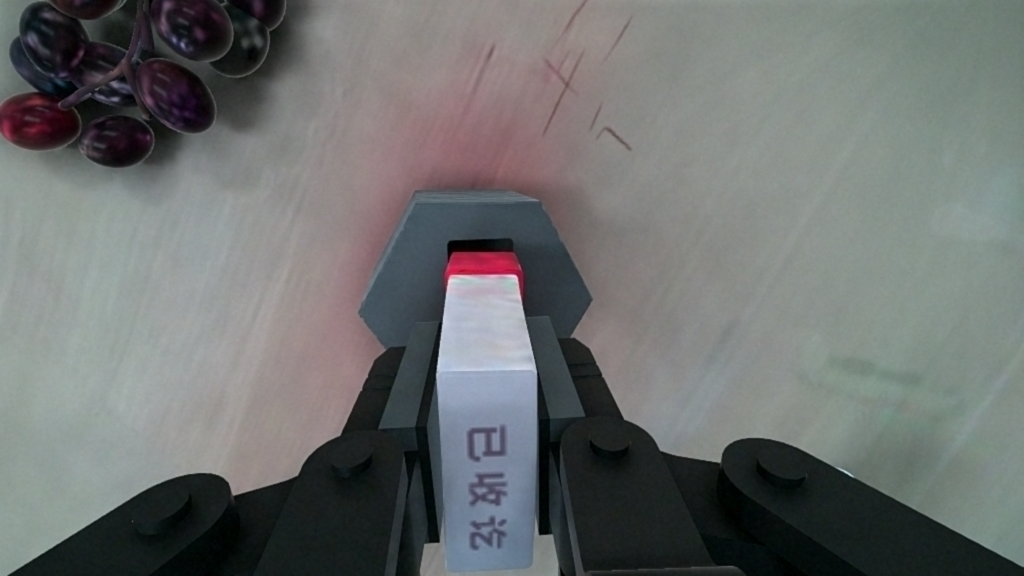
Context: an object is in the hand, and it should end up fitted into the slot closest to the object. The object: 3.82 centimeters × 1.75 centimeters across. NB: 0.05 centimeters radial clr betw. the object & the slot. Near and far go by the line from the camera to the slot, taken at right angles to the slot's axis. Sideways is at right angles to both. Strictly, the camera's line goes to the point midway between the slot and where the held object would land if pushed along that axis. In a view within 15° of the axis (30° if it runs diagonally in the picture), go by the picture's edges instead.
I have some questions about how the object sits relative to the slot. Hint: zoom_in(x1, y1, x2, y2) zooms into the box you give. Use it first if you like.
zoom_in(330, 136, 770, 576)
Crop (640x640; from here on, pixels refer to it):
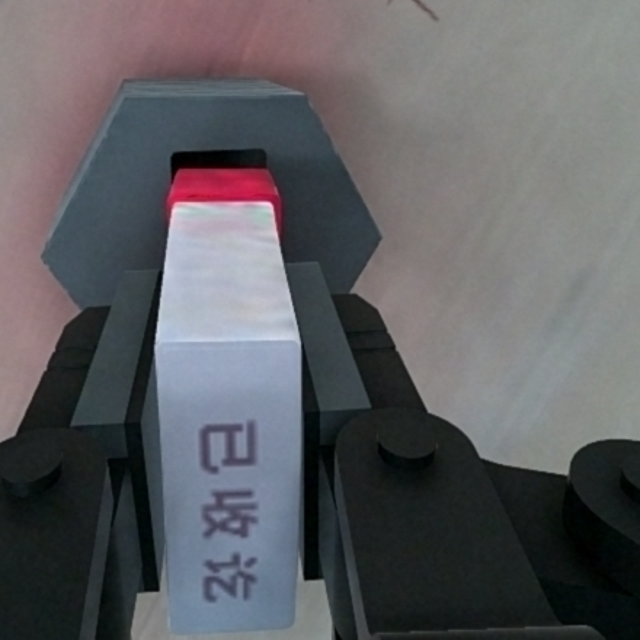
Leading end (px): (224, 265)
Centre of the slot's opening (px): (220, 248)
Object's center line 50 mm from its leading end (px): (226, 409)
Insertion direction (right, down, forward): [-0.20, -0.27, 0.94]
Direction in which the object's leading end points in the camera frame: [-0.07, -0.27, 0.96]
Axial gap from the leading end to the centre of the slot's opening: 5.0 mm
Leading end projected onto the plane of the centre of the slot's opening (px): (220, 257)
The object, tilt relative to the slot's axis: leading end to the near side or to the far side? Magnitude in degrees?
Far side, 3°
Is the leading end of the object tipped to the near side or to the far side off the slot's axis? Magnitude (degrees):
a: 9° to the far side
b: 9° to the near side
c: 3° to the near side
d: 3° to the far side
d
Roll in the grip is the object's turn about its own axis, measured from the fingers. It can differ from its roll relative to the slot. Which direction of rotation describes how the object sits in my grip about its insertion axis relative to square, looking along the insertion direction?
Clockwise
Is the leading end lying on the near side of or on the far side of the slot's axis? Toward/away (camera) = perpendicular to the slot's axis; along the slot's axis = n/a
Far side
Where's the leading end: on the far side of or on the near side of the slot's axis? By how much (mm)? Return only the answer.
Far side, 1.8 mm
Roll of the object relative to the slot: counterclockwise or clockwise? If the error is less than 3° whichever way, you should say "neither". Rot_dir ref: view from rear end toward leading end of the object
neither
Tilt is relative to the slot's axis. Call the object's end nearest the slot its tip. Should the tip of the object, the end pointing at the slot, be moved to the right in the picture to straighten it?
No
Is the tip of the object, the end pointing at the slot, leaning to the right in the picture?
Yes
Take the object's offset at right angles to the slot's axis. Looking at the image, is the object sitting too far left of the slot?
Yes
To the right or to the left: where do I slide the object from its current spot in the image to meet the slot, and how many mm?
To the right, 0.8 mm
